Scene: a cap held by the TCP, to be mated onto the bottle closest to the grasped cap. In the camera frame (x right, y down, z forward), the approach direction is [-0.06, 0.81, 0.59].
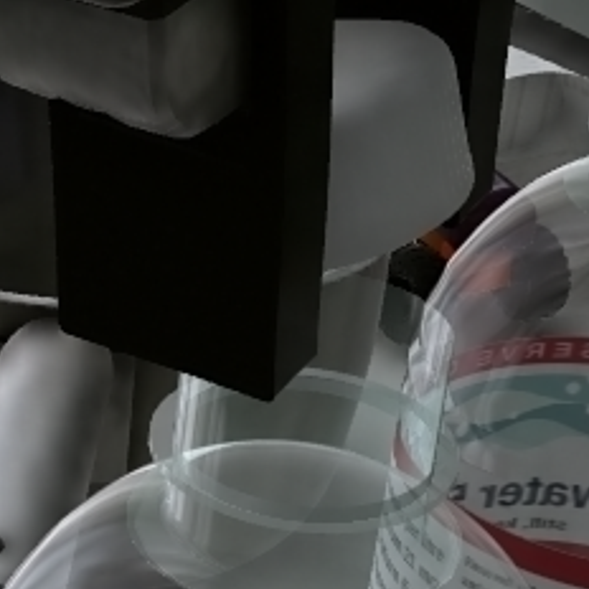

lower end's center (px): (310, 203)
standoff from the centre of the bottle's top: 22.6 mm
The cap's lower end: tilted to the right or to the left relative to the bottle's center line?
right
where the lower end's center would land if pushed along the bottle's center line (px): (281, 434)
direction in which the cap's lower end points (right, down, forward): [0.23, 0.80, 0.56]
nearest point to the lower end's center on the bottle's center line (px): (335, 206)
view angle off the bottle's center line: 61 degrees
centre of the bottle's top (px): (305, 437)
